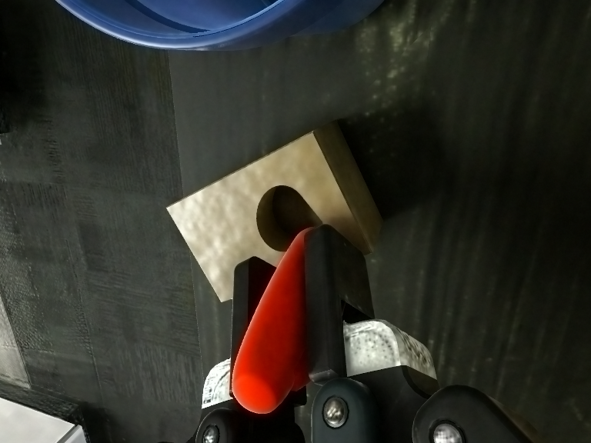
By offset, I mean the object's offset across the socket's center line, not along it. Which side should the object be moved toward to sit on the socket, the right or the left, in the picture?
left
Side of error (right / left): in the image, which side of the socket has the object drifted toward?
Right
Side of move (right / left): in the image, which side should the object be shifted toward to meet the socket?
Left
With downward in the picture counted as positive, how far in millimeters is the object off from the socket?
+8.1 mm
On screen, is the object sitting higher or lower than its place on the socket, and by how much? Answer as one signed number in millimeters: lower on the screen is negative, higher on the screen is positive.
-8.1 mm
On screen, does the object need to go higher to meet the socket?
Yes
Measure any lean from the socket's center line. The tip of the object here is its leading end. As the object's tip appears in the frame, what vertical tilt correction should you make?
Tip tilted down
